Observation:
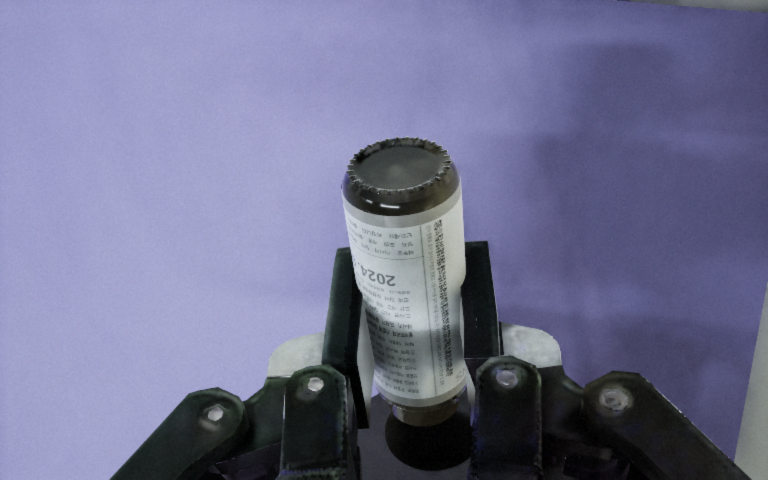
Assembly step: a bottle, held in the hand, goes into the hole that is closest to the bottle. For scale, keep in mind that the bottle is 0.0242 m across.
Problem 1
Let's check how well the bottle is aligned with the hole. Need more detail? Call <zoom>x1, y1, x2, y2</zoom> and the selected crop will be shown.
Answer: <zoom>240, 40, 680, 480</zoom>
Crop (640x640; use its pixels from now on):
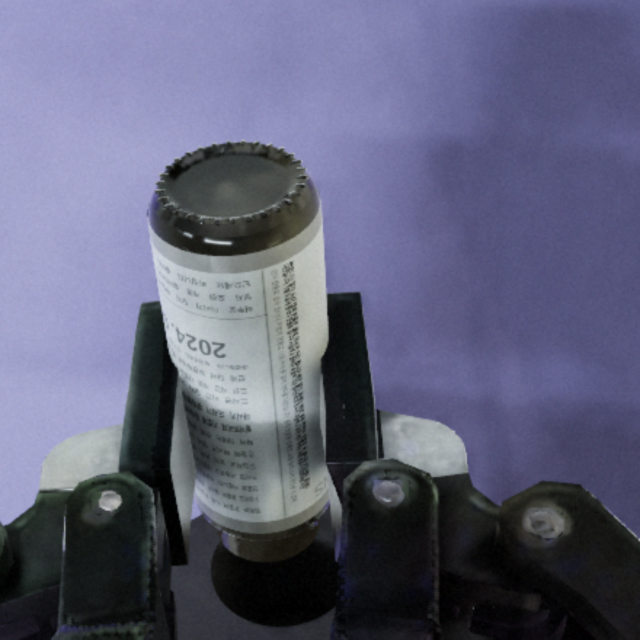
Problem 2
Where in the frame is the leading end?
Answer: [267, 520]
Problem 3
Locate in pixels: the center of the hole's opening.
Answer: [282, 564]
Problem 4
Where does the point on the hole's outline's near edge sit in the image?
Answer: [290, 626]
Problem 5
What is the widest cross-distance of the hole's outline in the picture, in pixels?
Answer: 144 px
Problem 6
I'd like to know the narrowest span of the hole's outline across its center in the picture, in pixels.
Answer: 117 px
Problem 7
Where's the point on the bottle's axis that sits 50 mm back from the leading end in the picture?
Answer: [243, 294]
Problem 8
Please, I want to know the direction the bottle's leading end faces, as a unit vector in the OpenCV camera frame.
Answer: [0.10, 0.78, 0.61]
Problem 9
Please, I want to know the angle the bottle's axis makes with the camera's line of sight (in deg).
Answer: 41°
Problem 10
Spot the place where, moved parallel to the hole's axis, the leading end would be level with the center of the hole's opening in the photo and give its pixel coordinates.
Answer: [280, 606]
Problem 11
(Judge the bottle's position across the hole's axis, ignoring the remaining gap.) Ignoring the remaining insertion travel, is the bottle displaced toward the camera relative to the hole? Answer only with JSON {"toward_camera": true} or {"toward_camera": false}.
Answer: {"toward_camera": true}
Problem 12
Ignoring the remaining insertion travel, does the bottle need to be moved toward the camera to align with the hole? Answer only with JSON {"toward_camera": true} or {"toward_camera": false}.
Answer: {"toward_camera": false}
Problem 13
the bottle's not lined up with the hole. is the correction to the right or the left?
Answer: to the right
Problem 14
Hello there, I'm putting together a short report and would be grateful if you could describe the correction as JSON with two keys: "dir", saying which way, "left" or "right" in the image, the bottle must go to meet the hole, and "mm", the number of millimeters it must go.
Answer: {"dir": "right", "mm": 1.5}
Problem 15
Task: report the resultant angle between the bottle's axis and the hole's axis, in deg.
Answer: 1°
